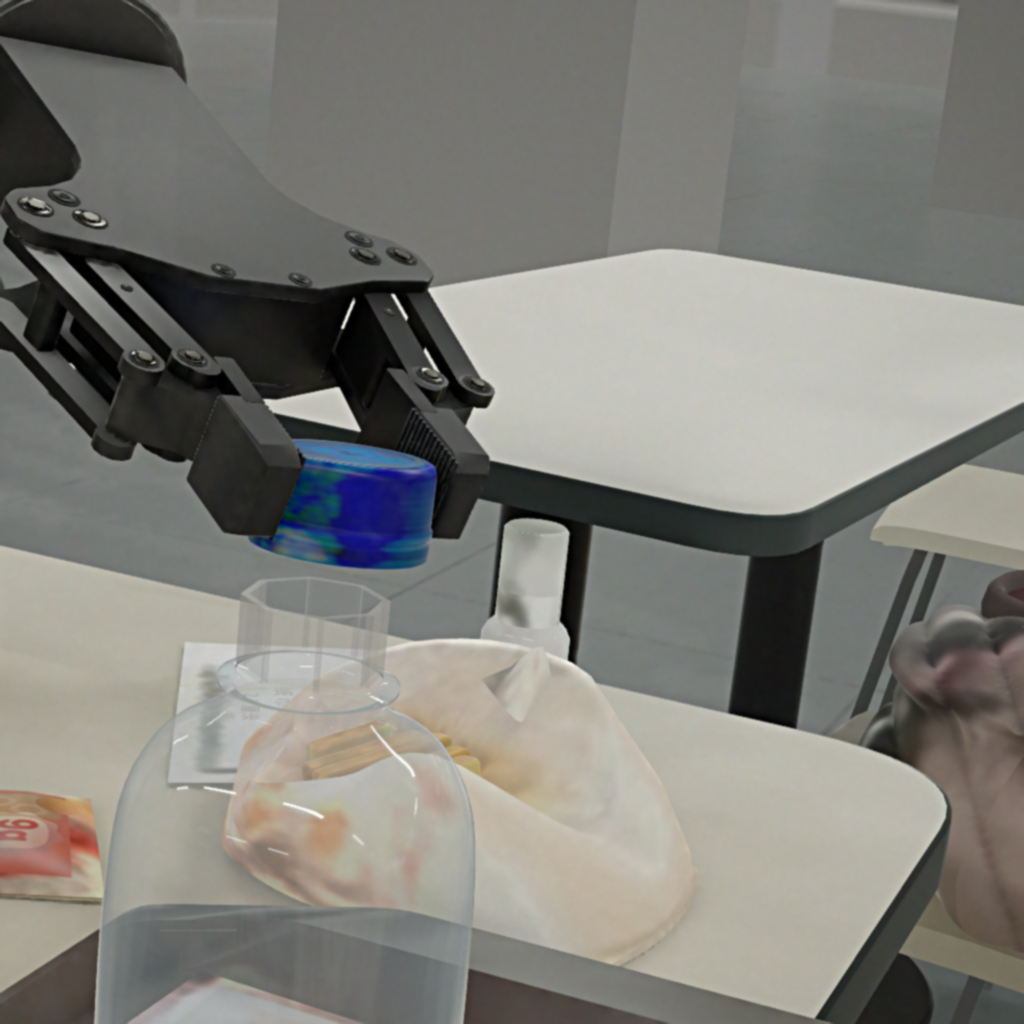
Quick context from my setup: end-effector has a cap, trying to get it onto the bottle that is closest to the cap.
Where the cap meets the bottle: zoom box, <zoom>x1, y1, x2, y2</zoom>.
<zoom>150, 370, 470, 690</zoom>
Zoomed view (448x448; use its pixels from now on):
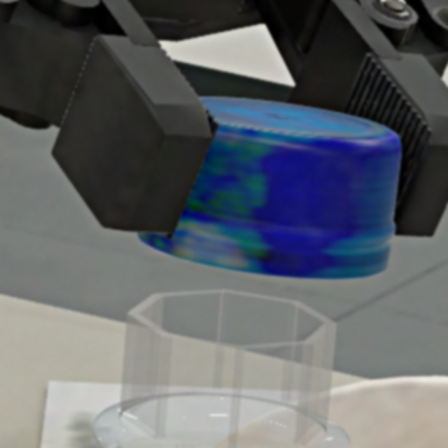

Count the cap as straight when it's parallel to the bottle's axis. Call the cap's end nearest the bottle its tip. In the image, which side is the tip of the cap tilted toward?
Left

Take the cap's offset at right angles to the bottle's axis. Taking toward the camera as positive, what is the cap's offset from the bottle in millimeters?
2.4 mm

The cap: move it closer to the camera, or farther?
Farther

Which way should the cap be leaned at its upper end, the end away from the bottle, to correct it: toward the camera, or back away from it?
Toward the camera
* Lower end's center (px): [262, 252]
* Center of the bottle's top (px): [232, 318]
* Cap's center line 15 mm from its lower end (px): [278, 133]
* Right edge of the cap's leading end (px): [388, 268]
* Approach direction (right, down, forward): [-0.10, 0.97, 0.24]
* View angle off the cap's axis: 80 degrees
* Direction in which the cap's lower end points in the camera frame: [-0.14, 0.98, 0.15]
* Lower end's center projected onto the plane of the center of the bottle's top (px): [256, 325]
